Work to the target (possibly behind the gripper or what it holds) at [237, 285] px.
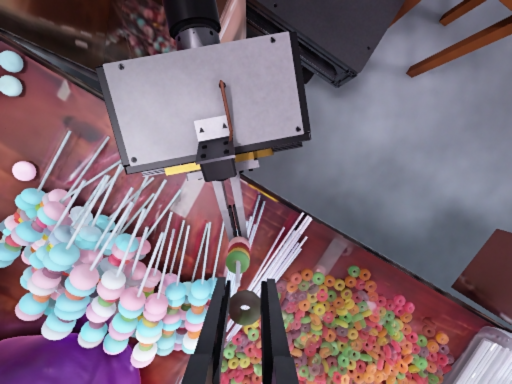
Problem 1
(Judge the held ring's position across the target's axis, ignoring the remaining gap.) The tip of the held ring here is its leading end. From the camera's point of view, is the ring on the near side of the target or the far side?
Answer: The near side.
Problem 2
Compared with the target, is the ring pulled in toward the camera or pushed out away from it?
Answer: Pulled in
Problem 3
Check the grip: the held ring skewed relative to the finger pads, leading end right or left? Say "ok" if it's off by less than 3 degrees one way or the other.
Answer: ok
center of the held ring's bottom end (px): (245, 302)
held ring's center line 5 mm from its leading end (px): (245, 309)
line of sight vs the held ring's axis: 35 degrees
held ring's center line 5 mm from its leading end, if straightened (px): (245, 308)
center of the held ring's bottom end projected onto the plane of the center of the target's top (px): (244, 281)
